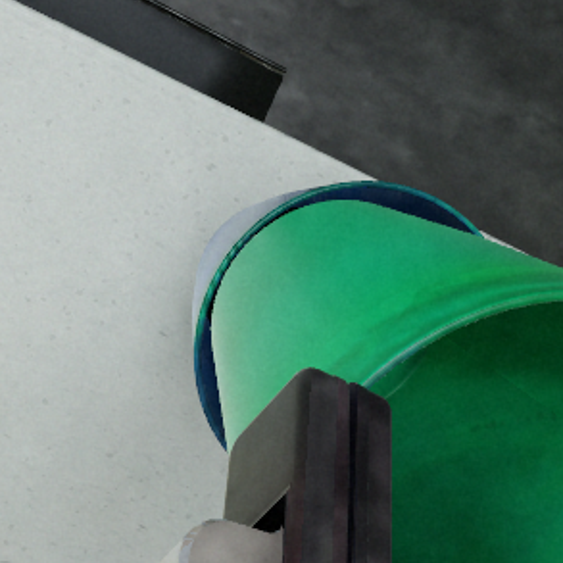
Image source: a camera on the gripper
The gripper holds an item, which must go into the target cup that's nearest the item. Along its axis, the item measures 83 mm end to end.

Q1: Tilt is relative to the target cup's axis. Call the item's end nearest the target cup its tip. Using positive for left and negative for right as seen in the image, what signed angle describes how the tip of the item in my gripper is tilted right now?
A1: 4°
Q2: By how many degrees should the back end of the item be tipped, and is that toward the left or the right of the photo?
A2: 4°, toward the left.
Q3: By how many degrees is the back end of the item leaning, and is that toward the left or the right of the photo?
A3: 4°, toward the right.
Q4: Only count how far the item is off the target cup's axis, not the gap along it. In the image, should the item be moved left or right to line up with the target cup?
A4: Right
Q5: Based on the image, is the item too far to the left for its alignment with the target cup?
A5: Yes
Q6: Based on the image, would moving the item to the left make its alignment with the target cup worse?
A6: Yes
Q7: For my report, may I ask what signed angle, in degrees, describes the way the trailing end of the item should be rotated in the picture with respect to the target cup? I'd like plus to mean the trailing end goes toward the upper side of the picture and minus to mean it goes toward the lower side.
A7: +11°
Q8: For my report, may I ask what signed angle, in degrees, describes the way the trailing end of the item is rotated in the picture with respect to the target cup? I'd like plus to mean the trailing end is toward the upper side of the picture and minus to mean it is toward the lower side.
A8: -11°
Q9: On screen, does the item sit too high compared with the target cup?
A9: Yes
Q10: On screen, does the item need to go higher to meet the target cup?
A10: No
